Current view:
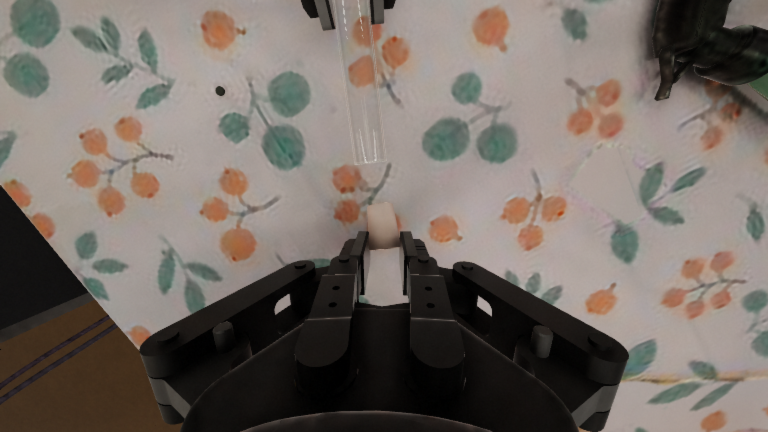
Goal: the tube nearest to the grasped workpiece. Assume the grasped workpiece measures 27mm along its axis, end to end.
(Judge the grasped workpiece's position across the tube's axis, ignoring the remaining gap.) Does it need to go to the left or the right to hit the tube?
left
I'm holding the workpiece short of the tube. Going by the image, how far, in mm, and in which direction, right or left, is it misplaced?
2.5 mm, right
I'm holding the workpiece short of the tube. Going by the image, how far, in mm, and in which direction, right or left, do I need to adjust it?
2.5 mm, left
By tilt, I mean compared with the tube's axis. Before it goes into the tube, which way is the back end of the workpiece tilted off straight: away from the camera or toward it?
The back end is tilted 18.8° toward the camera.
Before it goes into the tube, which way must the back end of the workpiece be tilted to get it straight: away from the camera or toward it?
The back end must be tilted 18.8° away from the camera.
